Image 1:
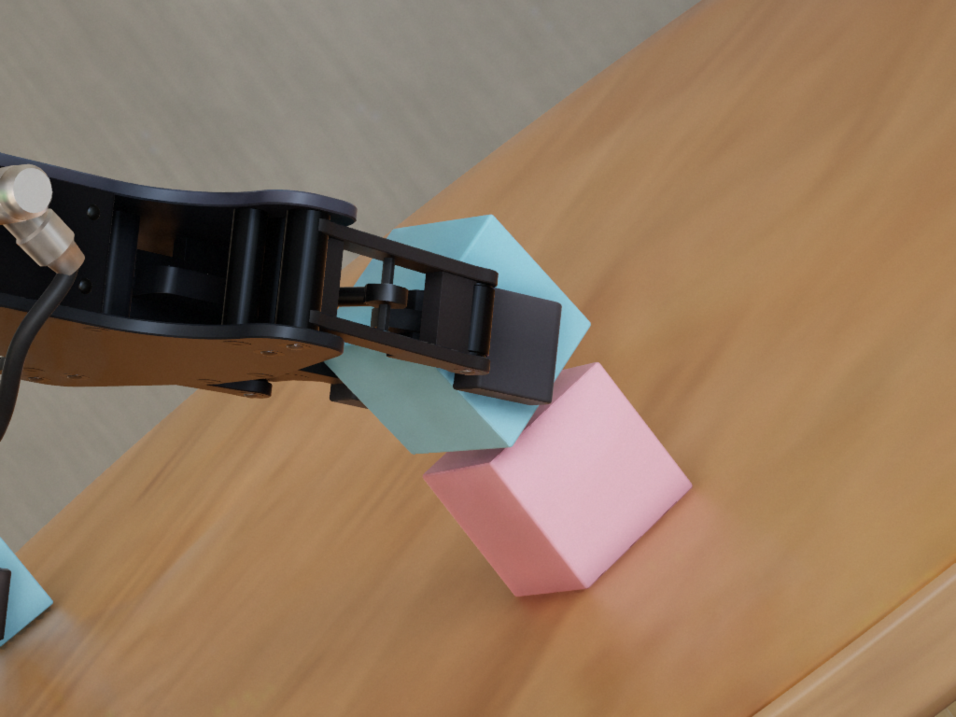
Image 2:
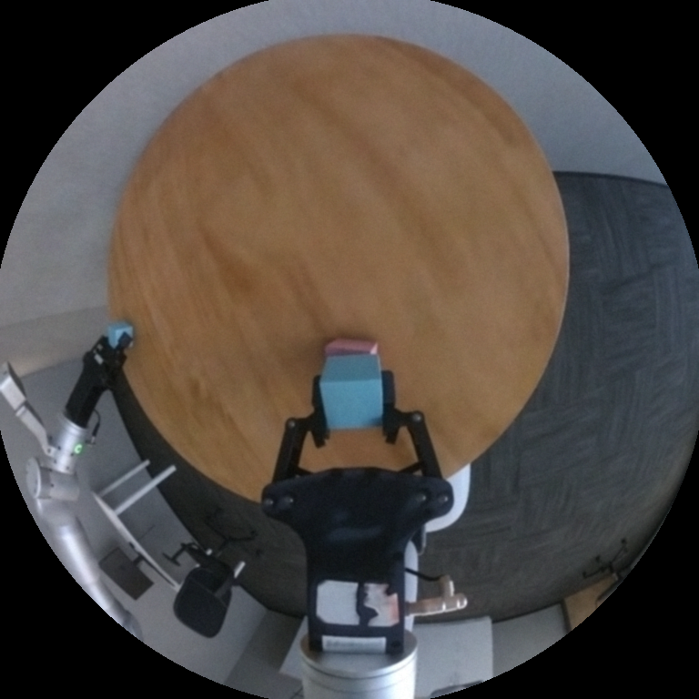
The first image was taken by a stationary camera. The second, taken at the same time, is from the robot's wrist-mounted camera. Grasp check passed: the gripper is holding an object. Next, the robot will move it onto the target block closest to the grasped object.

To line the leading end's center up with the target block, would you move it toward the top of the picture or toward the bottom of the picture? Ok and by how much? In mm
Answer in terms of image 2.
1.0 mm up
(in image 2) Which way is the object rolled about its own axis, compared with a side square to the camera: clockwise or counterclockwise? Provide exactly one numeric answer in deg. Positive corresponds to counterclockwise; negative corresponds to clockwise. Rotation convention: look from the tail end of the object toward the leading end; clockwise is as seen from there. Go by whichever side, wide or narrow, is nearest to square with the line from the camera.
+8
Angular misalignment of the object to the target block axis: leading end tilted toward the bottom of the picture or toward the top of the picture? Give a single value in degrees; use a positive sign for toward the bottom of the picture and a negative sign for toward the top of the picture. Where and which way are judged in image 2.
-11
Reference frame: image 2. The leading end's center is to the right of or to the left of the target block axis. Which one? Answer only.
right
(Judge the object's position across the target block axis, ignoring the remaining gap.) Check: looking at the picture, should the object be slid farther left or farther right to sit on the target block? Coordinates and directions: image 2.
Farther left
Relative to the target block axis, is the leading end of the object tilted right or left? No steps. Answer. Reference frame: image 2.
left
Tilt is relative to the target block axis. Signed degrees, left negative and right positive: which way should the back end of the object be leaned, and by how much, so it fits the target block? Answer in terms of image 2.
-10°
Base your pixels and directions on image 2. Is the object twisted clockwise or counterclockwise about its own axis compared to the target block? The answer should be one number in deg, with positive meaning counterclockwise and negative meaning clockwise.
+7
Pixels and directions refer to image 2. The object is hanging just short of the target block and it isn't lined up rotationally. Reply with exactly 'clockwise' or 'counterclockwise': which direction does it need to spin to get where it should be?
clockwise
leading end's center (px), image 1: (502, 390)
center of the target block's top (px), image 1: (508, 418)
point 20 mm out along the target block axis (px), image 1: (443, 334)
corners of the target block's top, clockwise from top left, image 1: (418, 476), (526, 376), (600, 359), (489, 463)
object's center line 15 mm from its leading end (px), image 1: (451, 336)
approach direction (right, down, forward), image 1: [0.60, 0.78, 0.20]
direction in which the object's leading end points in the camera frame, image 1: [0.62, 0.66, 0.43]
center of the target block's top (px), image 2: (346, 371)
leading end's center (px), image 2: (354, 377)
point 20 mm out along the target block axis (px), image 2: (337, 382)
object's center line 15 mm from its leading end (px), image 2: (353, 390)
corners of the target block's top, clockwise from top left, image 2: (324, 346), (371, 351), (367, 396), (323, 389)
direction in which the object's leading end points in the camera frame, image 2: [0.05, -0.40, 0.91]
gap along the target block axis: 6.4 mm
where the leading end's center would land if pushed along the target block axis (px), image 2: (356, 373)
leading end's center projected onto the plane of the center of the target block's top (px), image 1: (522, 417)
